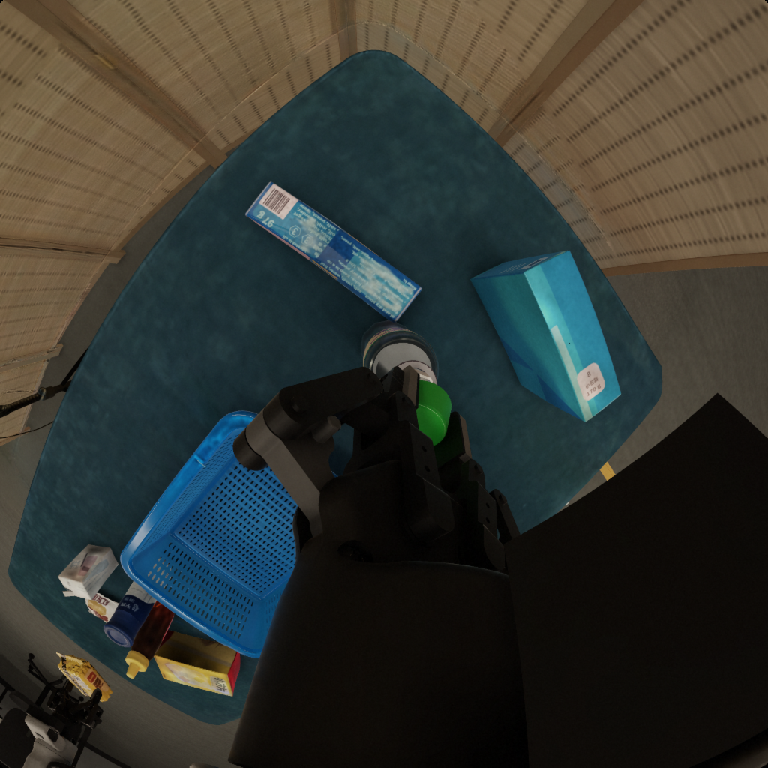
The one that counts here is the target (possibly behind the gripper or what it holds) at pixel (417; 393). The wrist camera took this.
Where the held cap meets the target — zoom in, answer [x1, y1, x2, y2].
[360, 350, 470, 460]
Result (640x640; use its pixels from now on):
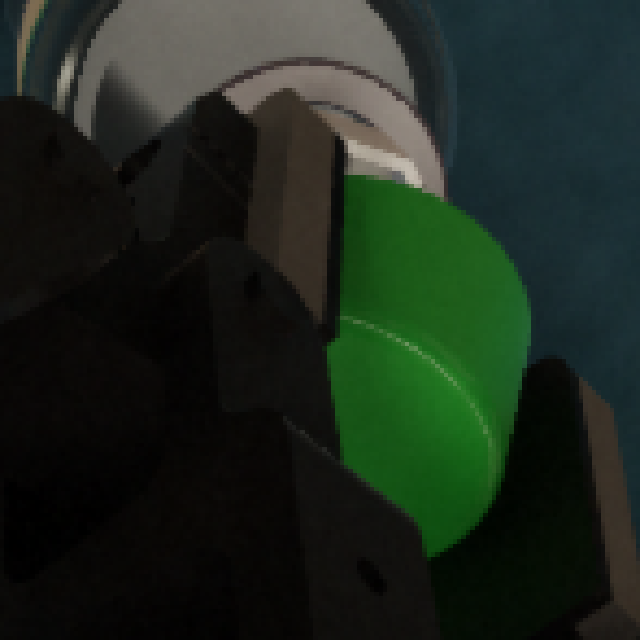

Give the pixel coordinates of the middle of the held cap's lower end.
x=365, y=313

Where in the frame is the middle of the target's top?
x=331, y=250

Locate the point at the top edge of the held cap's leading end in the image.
x=356, y=174

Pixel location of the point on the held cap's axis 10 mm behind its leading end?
x=344, y=384

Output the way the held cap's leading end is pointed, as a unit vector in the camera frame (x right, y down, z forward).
[0.26, -0.57, 0.78]

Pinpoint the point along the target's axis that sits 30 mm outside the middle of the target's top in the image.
x=382, y=331

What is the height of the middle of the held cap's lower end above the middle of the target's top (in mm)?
32 mm

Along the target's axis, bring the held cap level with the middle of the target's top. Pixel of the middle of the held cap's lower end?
x=312, y=229

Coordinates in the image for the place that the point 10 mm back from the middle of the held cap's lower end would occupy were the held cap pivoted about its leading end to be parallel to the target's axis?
x=384, y=345

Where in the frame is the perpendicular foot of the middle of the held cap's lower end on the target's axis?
x=386, y=338

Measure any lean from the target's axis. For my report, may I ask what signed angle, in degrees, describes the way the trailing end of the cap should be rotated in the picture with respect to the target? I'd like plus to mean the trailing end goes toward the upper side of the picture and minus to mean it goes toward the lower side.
+22°

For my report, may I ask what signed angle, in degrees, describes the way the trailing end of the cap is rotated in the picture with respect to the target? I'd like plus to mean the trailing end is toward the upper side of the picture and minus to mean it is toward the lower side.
-22°

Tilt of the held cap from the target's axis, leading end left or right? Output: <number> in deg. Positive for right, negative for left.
19

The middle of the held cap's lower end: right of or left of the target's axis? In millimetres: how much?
left, 2 mm

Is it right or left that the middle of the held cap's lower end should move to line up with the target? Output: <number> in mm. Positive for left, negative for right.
-2

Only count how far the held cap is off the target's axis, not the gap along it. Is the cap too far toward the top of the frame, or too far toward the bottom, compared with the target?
Too far toward the top

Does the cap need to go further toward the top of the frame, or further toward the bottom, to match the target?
Further toward the bottom

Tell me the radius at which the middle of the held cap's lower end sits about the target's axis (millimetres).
3 mm
